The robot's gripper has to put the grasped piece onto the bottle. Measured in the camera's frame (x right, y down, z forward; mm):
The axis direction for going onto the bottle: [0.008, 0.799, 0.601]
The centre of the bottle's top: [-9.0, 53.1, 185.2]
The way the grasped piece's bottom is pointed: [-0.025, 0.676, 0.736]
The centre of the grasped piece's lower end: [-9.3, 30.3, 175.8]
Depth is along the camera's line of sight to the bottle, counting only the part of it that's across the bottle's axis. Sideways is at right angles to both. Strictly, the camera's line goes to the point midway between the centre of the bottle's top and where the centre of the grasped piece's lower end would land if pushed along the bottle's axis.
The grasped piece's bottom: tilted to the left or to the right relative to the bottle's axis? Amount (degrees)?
left, 1°

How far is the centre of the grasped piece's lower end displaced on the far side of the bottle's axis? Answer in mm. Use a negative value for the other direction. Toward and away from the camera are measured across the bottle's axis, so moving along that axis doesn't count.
6.2

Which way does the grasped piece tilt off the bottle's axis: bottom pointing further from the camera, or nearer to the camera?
further
